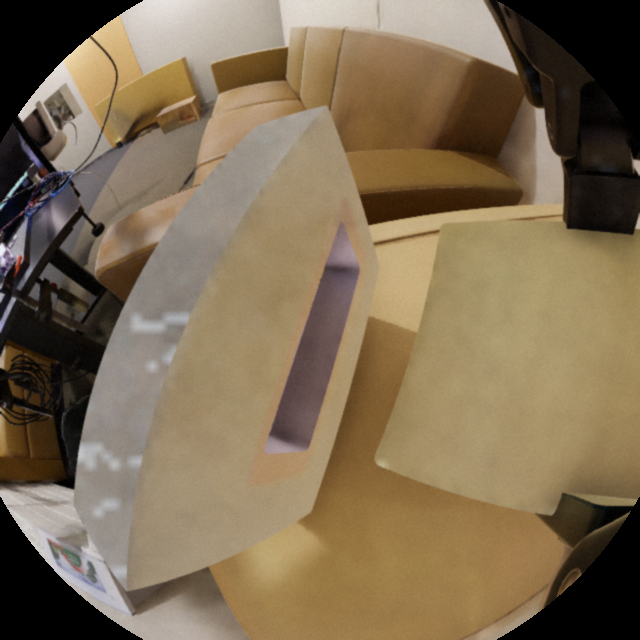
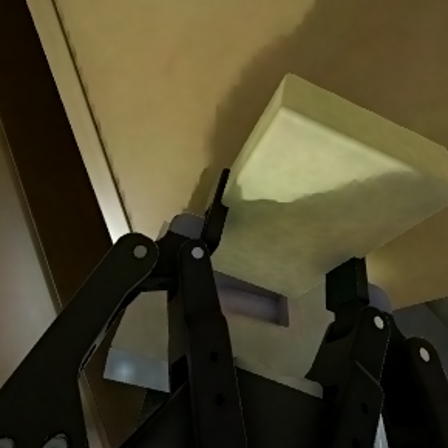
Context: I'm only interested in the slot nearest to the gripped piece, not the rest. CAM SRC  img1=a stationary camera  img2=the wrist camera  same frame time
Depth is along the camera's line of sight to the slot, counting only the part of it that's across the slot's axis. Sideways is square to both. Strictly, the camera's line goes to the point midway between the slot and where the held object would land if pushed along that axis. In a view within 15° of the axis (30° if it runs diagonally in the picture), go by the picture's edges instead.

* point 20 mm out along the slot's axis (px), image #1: (389,348)

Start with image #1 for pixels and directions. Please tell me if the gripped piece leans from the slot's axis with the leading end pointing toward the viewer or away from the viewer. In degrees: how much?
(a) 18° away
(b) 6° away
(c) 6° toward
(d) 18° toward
a

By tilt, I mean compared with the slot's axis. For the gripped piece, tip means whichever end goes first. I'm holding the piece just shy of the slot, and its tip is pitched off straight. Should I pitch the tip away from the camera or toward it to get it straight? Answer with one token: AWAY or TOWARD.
TOWARD
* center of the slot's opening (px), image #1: (324,337)

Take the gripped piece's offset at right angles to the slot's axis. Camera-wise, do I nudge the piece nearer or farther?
farther

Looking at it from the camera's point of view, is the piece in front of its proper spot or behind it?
front
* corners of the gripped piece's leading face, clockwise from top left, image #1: (439,221), (454,268), (401,462), (368,462)
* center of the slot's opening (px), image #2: (234,291)
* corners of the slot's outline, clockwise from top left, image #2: (184,259), (286,286), (289,328), (173,298)
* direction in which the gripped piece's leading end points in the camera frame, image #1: [-0.73, -0.08, 0.68]
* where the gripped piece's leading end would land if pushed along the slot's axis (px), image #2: (229,294)
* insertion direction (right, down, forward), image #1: [-0.90, -0.12, 0.43]

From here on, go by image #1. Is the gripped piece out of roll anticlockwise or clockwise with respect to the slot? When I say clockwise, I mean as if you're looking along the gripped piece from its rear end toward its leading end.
clockwise
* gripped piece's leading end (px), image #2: (244,261)
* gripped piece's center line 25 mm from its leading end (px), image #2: (262,243)
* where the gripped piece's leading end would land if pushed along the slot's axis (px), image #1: (325,324)
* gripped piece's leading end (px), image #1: (429,339)
